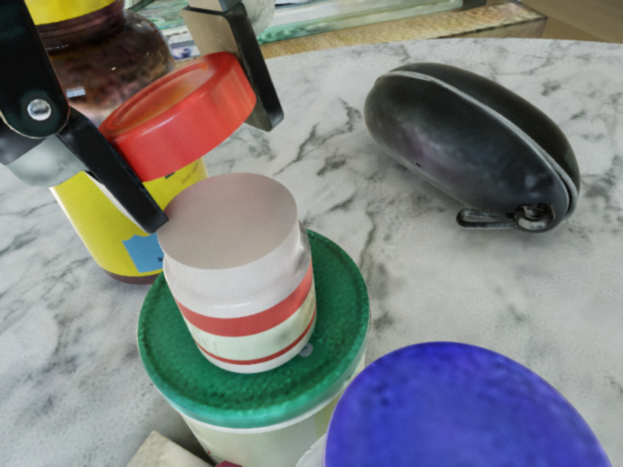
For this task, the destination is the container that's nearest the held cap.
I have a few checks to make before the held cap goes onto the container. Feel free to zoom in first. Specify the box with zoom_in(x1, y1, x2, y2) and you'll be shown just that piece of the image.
zoom_in(20, 20, 340, 340)
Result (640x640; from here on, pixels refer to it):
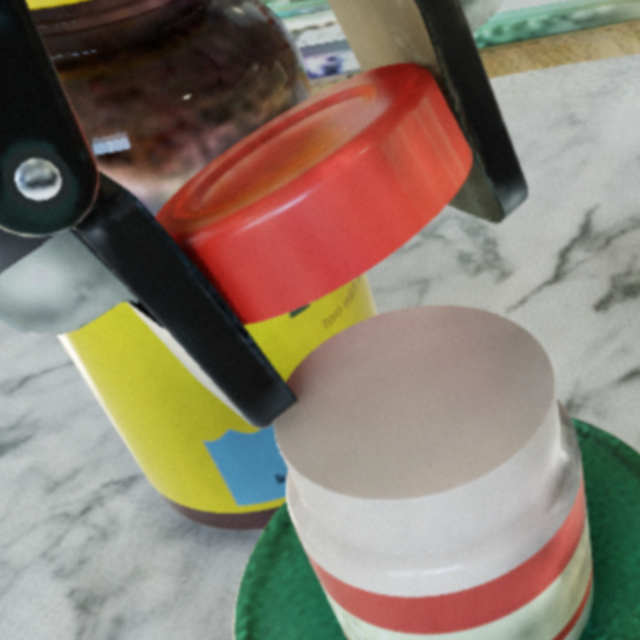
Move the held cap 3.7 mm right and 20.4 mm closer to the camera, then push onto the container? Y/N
No. Swing the held cap's tail end 18° right and 13° closer to the camera, pivoting on its lower end. Then make that move, and slide it straight on.
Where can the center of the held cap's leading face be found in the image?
(339, 227)
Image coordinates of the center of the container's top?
(414, 391)
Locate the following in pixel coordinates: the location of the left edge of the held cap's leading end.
(208, 307)
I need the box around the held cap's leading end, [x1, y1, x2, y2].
[209, 141, 473, 327]
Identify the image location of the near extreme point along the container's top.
(445, 492)
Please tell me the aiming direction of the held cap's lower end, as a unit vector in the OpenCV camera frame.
[0.42, 0.70, 0.57]
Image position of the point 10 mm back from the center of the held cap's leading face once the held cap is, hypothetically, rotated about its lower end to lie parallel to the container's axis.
(320, 163)
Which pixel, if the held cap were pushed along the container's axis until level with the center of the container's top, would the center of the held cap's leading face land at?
(365, 314)
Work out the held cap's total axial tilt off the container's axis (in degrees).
23
